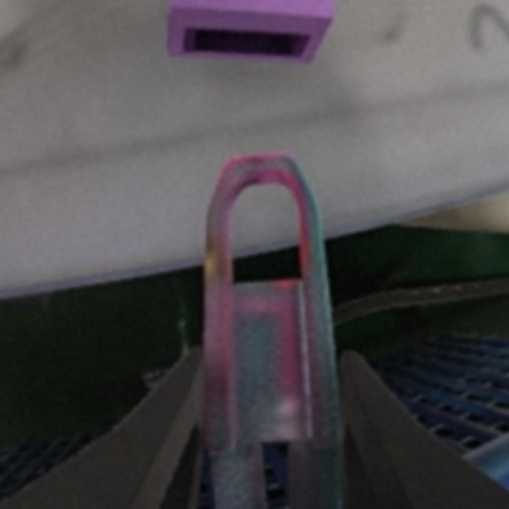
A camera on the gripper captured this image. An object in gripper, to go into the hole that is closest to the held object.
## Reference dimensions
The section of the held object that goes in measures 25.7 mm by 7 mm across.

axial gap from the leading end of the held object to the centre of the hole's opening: 35.0 mm
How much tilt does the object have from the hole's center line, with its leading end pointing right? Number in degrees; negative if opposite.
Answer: +1
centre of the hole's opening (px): (245, 42)
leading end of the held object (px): (261, 160)
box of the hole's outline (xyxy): [193, 29, 300, 55]
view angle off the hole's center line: 56°
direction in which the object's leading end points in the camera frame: [-0.04, -0.86, 0.51]
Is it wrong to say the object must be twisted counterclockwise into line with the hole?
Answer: Yes
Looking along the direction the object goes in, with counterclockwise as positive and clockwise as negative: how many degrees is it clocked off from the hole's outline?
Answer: 18°
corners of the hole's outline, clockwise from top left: (195, 29), (300, 35), (291, 55), (193, 50)
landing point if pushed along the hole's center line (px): (254, 42)
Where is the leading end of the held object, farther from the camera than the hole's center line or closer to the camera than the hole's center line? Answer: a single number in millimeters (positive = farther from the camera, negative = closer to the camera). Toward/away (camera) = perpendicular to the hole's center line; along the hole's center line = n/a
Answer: +0.3
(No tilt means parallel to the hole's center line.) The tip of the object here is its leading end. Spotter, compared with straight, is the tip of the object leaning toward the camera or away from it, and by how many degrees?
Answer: Away from the camera, 8°
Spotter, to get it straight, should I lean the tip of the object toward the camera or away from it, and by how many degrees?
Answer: Toward the camera, 8°
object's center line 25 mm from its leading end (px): (265, 257)
